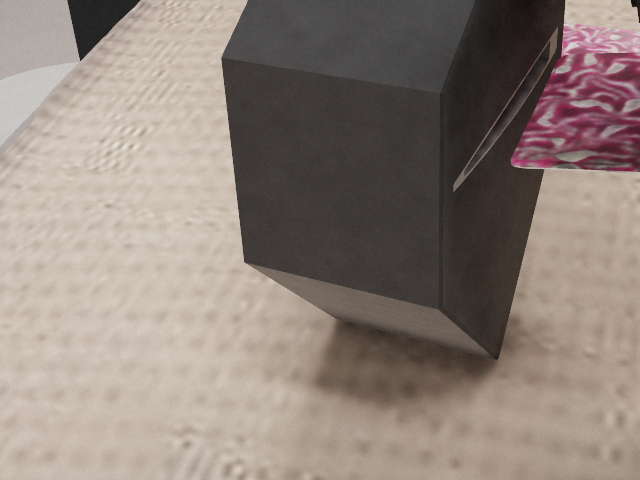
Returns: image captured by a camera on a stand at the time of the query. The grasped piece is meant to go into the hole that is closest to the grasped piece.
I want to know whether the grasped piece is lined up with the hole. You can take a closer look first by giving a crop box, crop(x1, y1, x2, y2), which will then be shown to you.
crop(390, 0, 640, 250)
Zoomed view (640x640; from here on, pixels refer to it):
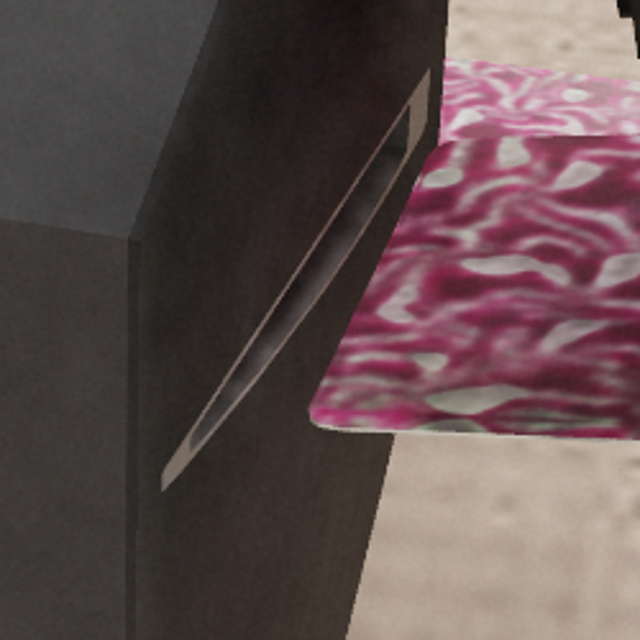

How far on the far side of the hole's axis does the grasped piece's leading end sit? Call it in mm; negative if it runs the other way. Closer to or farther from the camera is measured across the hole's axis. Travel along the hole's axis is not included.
-1.2

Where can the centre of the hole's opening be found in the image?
(308, 285)

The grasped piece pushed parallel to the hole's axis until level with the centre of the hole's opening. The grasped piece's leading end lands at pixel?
(309, 263)

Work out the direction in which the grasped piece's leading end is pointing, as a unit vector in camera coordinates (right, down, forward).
[-0.92, -0.07, 0.38]

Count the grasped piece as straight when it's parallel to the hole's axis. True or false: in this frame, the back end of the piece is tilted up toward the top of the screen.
True

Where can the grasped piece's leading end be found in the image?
(373, 273)

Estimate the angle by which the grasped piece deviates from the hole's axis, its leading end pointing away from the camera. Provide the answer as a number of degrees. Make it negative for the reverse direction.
-1.2

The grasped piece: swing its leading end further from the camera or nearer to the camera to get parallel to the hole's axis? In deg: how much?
1.2 deg further

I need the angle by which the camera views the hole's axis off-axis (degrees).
75.4

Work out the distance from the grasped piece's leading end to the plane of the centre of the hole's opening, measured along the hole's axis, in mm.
6.0

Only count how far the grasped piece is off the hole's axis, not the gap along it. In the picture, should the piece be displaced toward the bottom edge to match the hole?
Yes

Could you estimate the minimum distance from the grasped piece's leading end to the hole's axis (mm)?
2.3
